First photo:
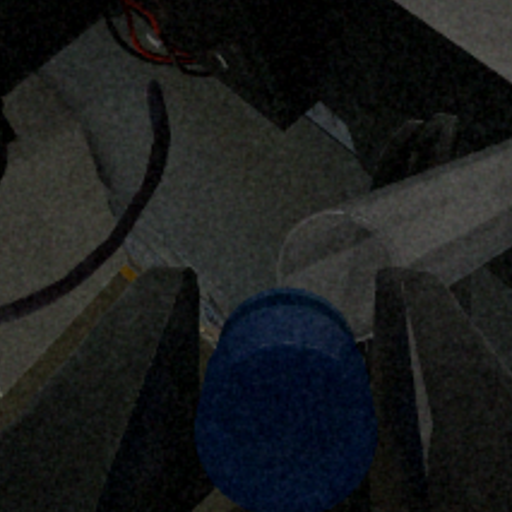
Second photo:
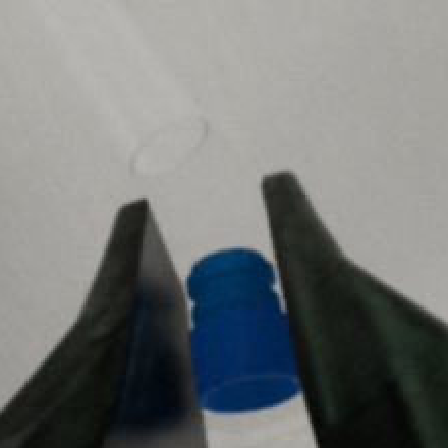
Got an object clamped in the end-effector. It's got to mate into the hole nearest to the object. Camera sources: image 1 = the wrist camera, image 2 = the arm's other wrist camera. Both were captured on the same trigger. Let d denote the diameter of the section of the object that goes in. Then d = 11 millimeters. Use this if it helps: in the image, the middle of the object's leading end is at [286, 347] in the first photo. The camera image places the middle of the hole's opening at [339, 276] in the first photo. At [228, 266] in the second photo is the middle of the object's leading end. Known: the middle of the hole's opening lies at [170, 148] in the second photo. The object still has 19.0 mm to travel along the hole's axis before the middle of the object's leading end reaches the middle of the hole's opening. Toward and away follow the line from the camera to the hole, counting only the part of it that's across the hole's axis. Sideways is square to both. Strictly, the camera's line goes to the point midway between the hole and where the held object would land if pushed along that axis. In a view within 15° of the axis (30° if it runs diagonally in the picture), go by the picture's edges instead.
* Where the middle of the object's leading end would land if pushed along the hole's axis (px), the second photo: [151, 152]
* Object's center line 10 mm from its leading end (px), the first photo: [286, 396]

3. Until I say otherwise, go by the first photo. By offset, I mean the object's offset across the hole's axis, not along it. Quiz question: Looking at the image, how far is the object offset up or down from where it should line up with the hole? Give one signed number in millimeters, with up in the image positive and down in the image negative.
-3 mm

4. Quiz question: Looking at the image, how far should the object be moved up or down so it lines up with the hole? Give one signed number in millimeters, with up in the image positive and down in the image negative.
+3 mm
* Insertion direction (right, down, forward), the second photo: [-0.53, -0.75, 0.40]
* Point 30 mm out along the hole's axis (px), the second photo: [295, 330]

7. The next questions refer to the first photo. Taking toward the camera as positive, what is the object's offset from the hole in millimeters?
1 mm
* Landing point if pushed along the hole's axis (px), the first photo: [364, 303]
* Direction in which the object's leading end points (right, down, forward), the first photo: [0.02, -0.16, 0.99]
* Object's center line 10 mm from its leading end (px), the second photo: [241, 340]

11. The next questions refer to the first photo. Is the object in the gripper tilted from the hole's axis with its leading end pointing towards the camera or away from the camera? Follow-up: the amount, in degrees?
15° away
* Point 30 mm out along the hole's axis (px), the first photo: [202, 345]

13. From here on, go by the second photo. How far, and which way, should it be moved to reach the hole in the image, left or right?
2 mm right
